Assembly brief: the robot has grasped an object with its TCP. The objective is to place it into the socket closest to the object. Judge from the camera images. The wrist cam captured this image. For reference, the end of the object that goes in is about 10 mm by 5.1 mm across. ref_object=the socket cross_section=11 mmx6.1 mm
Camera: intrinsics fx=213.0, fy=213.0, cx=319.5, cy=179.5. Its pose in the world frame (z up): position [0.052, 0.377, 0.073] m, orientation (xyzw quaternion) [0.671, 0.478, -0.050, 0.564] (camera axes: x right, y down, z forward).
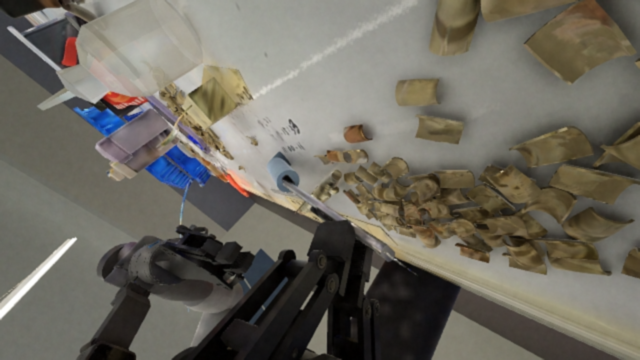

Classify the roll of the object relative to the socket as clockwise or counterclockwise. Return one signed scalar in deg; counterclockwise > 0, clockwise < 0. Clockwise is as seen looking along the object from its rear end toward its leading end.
8
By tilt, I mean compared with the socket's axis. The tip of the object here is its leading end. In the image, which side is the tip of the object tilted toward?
Left
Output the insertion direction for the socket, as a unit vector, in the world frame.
[0.00, -0.95, -0.30]
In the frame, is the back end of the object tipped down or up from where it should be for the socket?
up
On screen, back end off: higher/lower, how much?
Higher, 2°
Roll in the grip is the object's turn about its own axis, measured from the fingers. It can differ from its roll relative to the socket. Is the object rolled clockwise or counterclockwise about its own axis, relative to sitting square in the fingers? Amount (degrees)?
Counterclockwise, 6 degrees
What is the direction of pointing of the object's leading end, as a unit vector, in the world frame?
[-0.05, -0.99, -0.16]
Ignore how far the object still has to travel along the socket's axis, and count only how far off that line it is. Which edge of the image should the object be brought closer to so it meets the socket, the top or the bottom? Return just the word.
top
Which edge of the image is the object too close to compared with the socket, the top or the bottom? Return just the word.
bottom
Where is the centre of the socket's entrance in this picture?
(288, 181)
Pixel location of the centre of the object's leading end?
(287, 184)
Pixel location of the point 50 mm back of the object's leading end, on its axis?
(317, 204)
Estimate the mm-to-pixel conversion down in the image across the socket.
1.1
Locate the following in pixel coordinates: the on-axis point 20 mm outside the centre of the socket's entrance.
(294, 189)
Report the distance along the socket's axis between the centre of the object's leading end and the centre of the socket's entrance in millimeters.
3.2 mm
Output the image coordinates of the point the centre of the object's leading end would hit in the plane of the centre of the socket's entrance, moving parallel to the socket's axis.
(286, 183)
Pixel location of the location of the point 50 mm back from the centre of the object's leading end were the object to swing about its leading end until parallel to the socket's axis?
(306, 210)
